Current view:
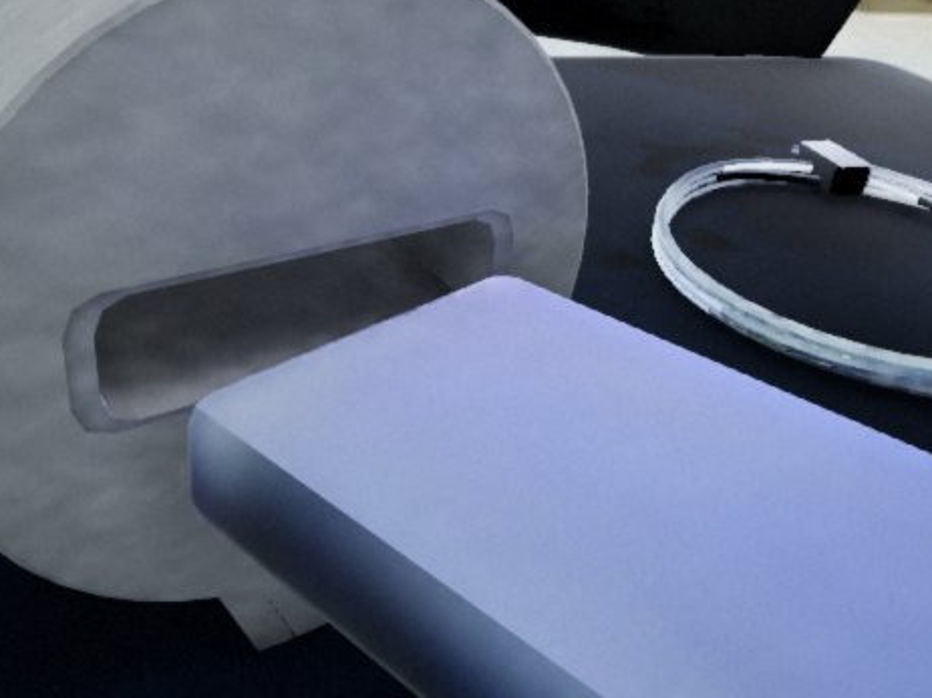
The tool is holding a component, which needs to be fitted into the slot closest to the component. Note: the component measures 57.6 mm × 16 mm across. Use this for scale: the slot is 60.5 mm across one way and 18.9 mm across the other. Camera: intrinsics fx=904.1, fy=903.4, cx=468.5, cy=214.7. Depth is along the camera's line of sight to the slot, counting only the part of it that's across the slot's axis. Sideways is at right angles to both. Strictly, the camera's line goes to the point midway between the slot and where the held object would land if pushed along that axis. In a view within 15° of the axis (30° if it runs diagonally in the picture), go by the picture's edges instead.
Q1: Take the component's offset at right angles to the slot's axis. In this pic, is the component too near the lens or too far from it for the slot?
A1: Too far

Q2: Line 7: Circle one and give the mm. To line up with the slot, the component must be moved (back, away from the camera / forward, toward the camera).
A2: Forward, toward the camera, 1 mm

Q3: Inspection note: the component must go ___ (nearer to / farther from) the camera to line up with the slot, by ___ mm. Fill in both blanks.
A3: Nearer to, 1 mm

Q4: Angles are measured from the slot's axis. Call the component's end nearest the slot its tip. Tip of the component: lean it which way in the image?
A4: Right

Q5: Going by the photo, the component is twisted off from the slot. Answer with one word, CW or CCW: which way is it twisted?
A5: CW
